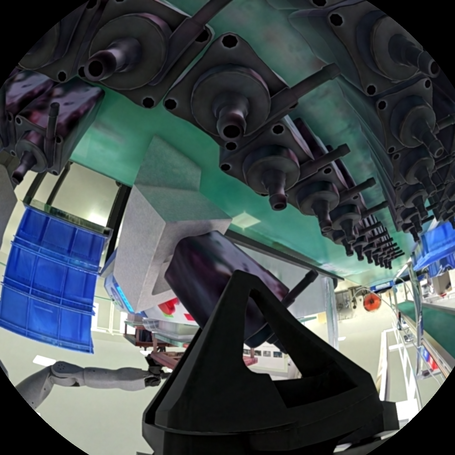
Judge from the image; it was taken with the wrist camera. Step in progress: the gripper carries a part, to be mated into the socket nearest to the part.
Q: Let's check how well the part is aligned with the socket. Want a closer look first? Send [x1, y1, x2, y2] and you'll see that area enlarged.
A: [80, 130, 350, 400]
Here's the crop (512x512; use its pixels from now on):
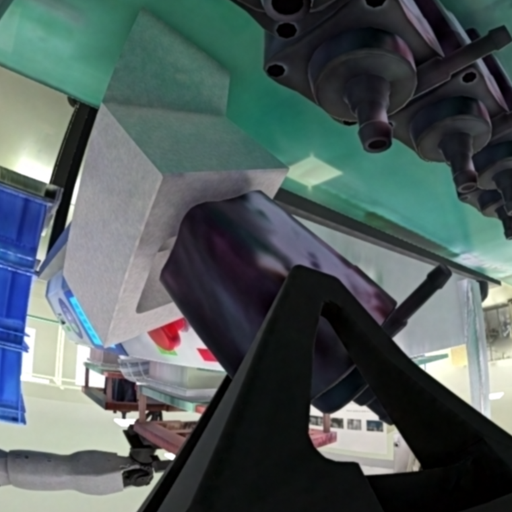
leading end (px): [210, 234]
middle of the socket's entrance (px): [189, 268]
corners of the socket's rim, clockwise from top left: [162, 238], [246, 220], [208, 288], [132, 316]
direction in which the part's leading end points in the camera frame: [-0.69, -0.62, 0.38]
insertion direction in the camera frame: [-0.69, -0.59, 0.41]
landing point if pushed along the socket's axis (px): [203, 227]
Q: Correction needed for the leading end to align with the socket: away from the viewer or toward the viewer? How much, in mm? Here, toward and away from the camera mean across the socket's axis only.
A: away, 18.5 mm
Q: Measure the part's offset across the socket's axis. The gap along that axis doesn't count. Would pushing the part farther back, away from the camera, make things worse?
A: No
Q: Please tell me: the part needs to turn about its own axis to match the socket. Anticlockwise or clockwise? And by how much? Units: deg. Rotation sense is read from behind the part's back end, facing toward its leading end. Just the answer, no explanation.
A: clockwise, 3.7°
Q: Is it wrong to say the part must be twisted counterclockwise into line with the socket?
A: Yes
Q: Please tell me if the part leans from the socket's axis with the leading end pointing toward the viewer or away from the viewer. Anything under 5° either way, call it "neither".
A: neither
